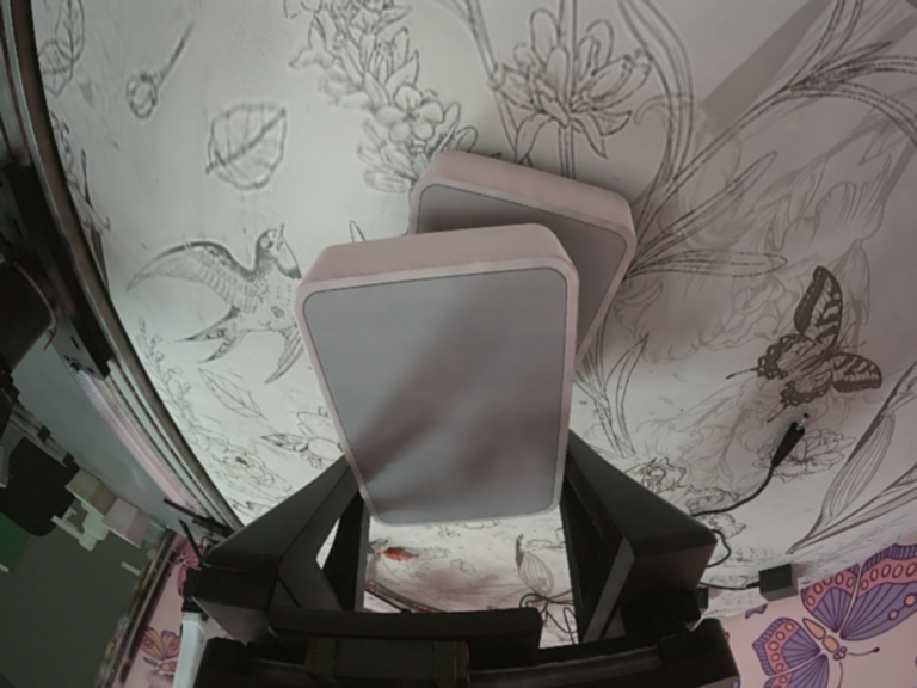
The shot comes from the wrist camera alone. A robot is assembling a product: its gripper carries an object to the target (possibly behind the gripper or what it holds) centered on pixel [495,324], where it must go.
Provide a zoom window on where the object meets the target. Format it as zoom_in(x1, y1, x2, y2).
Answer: zoom_in(250, 30, 800, 580)
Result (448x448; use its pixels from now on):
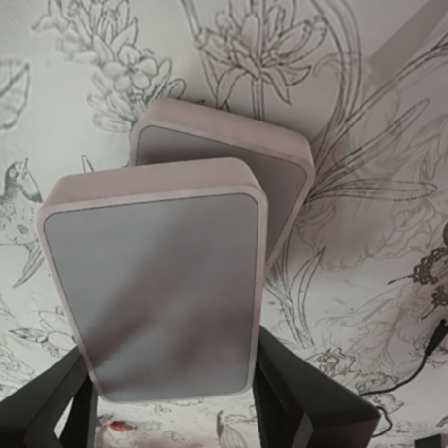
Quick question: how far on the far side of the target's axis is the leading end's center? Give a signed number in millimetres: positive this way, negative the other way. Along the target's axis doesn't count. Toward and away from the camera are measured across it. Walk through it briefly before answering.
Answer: Leading end at [163, 283], target at [199, 239]
Gap along the axis ≈ 23.5 mm
Pushed straight on, it lands at [176, 242]
Its miss has a component of 9.5 px further from the camera
Scale that way ≈ 1.68 px/mm
Offset = 9.5 / 1.68 = 5.7 mm
=> 5.7
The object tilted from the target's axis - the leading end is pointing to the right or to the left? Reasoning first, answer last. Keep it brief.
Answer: Leading end at [163, 283]
20 mm back along its center line: [164, 320]
If it were straight, that would be at [150, 326]
The difference has a component of 12.1 px to the right
At about 2.85 px/mm, that's 12.1 / 2.85 = 4.2 mm
Its tail end leans asin(4.2 / 20) = 12° that way, so its leading end points to the left
=> left
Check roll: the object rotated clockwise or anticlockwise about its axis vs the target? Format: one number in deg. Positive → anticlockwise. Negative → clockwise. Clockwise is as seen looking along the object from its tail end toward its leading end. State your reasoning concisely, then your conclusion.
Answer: Across its leading end, its midline runs from [81, 291] to [248, 275]
Matched to the target, that would run from [78, 273] to [244, 292]
So it's rolled about 15° anticlockwise
=> 15
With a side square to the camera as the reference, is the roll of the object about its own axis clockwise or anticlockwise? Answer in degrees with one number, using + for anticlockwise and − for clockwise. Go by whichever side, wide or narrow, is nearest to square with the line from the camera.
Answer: 5
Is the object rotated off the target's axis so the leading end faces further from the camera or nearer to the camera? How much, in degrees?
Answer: 13 degrees further
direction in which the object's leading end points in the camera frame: [-0.03, -0.57, 0.82]
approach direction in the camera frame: [0.22, -0.70, 0.68]
